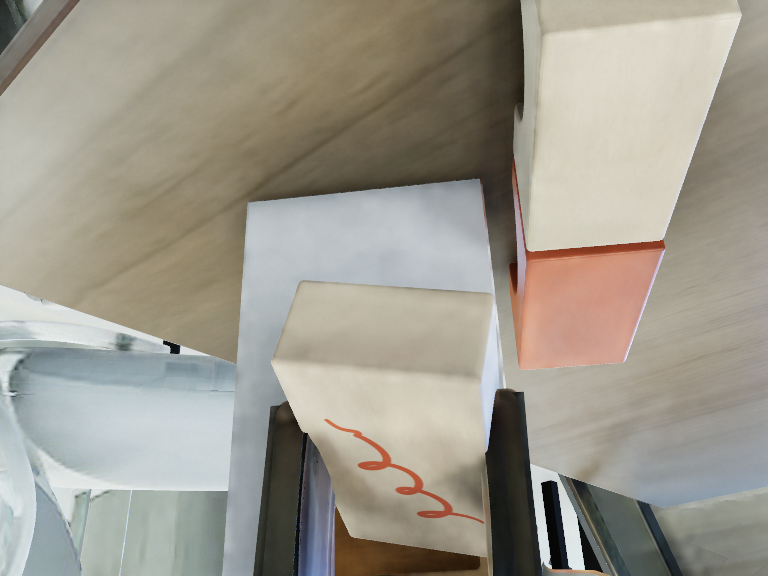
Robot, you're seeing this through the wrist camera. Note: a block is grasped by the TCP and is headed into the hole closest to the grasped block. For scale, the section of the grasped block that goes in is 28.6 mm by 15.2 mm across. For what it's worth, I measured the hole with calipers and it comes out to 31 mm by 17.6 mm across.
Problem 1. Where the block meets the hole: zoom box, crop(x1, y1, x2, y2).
crop(250, 206, 620, 576)
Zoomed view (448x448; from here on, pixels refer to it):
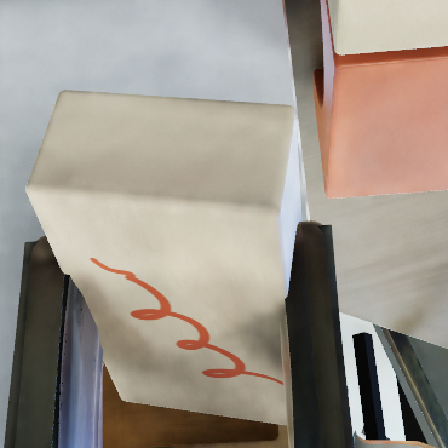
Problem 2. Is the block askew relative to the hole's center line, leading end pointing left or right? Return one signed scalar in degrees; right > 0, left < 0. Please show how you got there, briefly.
Leading end at (215, 369)
50 mm back along its center line: (172, 196)
If it were straight, that would be at (180, 264)
The difference has a component of 7.9 px left
At about 8.48 px/mm, that's 7.9 / 8.48 = 0.9 mm
Its rear end leans asin(0.9 / 50) = 1° that way, so its leading end points right
So: 1
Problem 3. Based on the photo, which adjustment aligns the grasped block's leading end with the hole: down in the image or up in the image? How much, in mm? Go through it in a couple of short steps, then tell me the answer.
Leading end at (215, 369), hole at (178, 388)
Gap along the axis ≈ 2.9 mm
Pushed straight in, it lands at (217, 373)
Its miss has a component of 13.9 px up in the image
Scale that way ≈ 6.25 px/mm
Offset = 13.9 / 6.25 = 2.2 mm
So: down, 2.2 mm
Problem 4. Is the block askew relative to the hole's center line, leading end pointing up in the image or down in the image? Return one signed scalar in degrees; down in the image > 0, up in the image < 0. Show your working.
Leading end at (215, 369)
50 mm back along its center line: (172, 196)
If it were straight, that would be at (180, 264)
The difference has a component of 71.0 px up in the image
At about 8.0 px/mm, that's 71.0 / 8.0 = 8.9 mm
Its rear end leans asin(8.9 / 50) = 10° that way, so its leading end points down in the image
So: 10
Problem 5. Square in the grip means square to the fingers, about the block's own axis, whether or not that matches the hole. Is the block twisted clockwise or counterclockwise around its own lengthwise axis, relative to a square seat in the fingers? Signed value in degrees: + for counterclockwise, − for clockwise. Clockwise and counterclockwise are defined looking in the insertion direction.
-11
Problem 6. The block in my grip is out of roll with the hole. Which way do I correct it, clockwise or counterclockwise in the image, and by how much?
Counterclockwise, by 12°.
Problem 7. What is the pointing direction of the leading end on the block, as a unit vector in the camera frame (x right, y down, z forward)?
[0.15, 0.63, 0.76]
